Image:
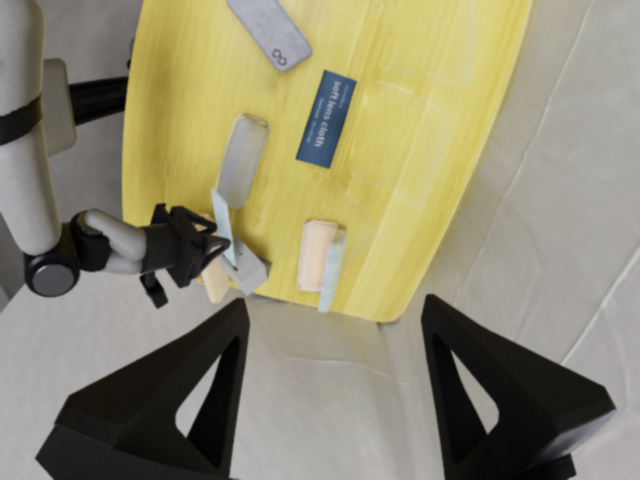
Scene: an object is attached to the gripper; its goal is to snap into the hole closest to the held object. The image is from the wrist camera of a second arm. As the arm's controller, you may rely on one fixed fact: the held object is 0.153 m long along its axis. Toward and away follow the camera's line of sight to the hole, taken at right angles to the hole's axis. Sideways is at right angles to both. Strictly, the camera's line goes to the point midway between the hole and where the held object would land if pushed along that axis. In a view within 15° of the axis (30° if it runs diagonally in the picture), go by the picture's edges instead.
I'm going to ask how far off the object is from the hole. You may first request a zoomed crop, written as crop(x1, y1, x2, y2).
crop(190, 180, 290, 280)
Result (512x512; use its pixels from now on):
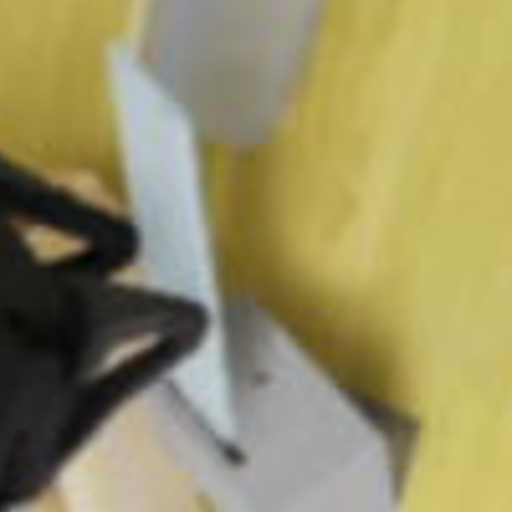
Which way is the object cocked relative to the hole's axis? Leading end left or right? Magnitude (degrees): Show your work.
Leading end at (194, 399)
50 mm back along its center line: (179, 312)
If it were straight, that would be at (165, 318)
The difference has a component of 15.3 px right
At about 3.24 px/mm, that's 15.3 / 3.24 = 4.7 mm
Its rear end leans asin(4.7 / 50) = 5° that way, so its leading end points left
=> 5° left
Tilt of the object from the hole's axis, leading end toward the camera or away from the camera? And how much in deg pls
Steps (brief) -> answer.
If it were straight, the object would be seen about 31° from end-on
It's seen about 32° from end-on
Its rear end leans 32 - 31 = 1° away from the camera, so its leading end points toward the camera
=> 1° toward
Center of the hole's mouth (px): (203, 421)
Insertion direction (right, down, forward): [-0.08, 0.54, 0.84]
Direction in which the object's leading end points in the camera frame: [-0.16, 0.58, 0.80]
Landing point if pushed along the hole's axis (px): (201, 418)
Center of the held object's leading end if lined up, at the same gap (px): (196, 402)
